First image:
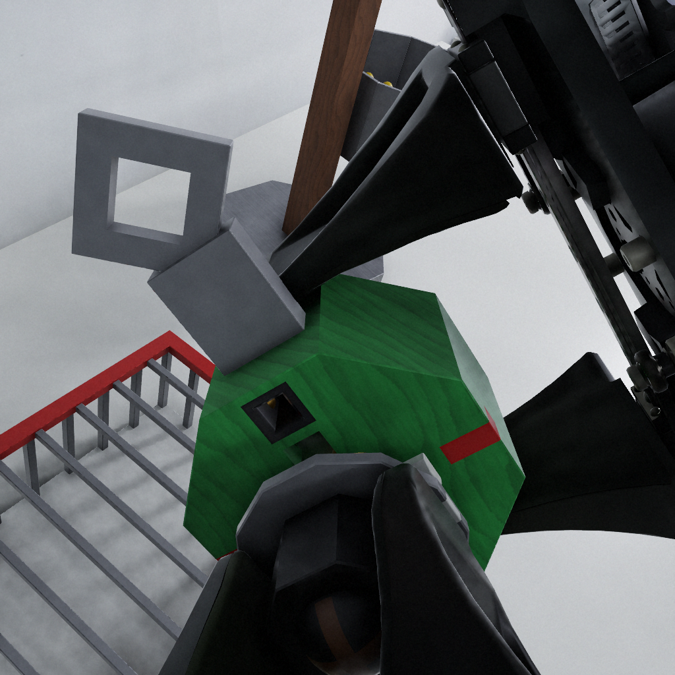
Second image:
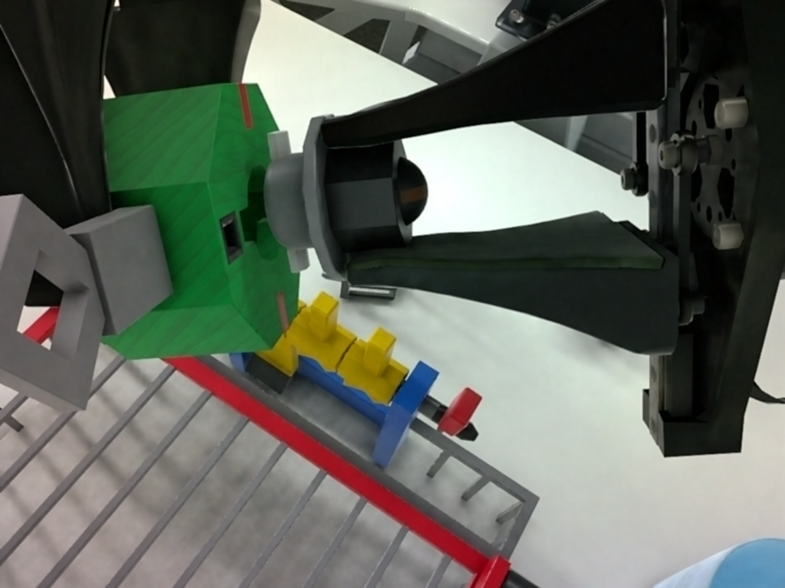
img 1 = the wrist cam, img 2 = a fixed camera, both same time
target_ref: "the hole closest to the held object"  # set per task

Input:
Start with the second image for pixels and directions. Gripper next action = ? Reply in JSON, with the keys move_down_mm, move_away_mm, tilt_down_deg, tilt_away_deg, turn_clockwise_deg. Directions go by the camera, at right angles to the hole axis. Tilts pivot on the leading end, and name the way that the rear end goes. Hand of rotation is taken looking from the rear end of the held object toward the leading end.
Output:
{"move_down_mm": 2.3, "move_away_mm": 4.7, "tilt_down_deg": 0, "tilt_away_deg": 4, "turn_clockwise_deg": 0}
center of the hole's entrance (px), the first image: (351, 501)
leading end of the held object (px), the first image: (353, 501)
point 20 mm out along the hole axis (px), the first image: (353, 576)
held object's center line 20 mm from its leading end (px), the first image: (352, 575)
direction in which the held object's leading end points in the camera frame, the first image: [0.03, -0.42, 0.91]
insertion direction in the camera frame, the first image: [-0.01, -0.47, 0.88]
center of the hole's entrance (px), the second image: (264, 213)
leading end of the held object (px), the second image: (279, 203)
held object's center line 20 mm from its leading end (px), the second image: (356, 196)
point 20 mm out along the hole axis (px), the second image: (339, 206)
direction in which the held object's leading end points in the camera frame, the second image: [-0.98, 0.06, 0.19]
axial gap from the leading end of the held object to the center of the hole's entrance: 5.8 mm
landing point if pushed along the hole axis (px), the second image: (257, 205)
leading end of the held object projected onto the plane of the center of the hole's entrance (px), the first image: (352, 481)
